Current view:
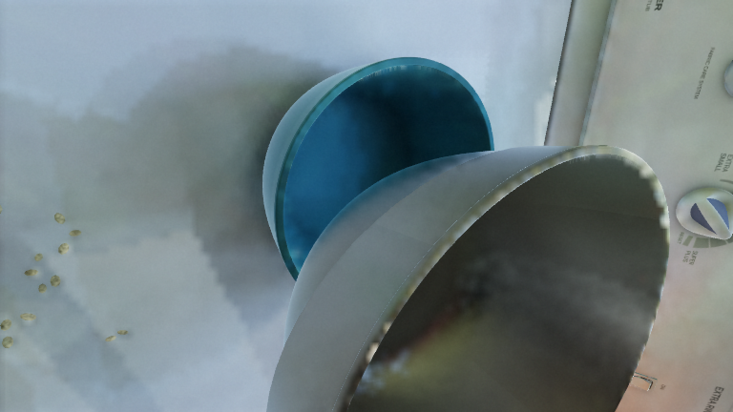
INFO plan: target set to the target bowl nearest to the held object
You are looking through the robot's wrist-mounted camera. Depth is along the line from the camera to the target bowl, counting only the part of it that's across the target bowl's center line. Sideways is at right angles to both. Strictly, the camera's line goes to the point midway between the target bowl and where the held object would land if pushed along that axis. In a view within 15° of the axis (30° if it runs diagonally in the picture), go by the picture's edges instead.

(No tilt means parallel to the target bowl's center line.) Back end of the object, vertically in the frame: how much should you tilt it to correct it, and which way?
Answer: 2°, down
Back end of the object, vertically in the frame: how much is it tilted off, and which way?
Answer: 2°, up
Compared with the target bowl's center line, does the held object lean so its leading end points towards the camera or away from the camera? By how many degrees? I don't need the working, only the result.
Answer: 2° away
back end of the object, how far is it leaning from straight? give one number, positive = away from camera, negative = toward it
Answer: -2°
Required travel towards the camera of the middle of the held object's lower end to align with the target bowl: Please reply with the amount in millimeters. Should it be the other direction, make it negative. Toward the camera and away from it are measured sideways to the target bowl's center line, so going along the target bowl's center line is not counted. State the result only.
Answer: -11.1
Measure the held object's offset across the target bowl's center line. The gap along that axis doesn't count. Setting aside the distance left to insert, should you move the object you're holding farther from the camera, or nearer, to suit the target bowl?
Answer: Farther
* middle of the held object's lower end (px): (391, 278)
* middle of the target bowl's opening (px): (402, 197)
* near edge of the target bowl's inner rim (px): (310, 126)
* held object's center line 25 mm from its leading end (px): (437, 314)
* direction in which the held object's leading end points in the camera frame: [-0.52, -0.28, 0.80]
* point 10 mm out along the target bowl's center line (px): (417, 205)
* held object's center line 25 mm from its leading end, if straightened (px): (437, 317)
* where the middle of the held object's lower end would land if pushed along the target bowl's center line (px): (349, 243)
